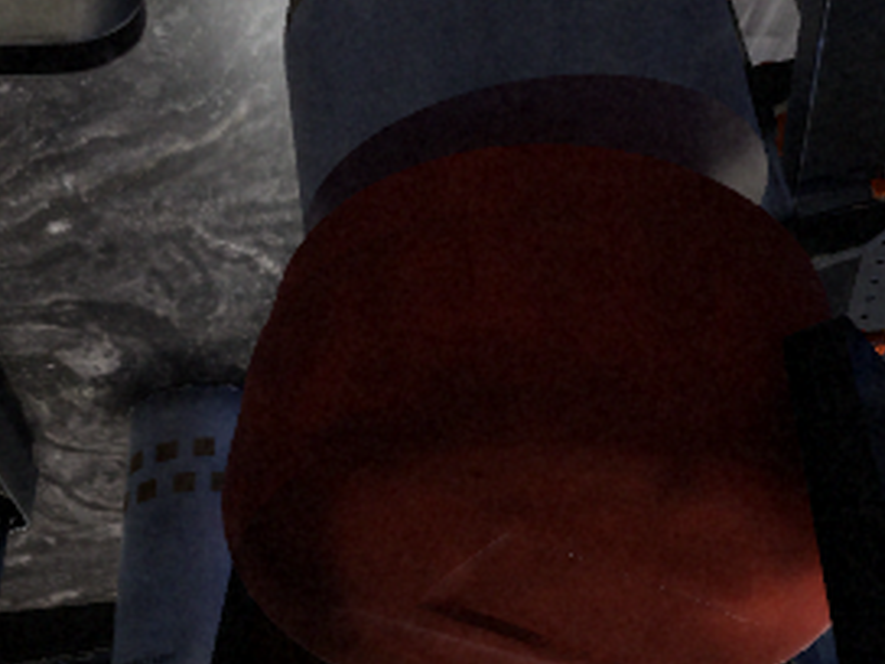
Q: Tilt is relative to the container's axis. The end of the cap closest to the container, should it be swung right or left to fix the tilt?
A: It should be swung left.

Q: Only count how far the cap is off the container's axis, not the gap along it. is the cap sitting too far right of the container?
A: no

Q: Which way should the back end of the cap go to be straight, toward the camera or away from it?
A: Away from the camera, by 15°.
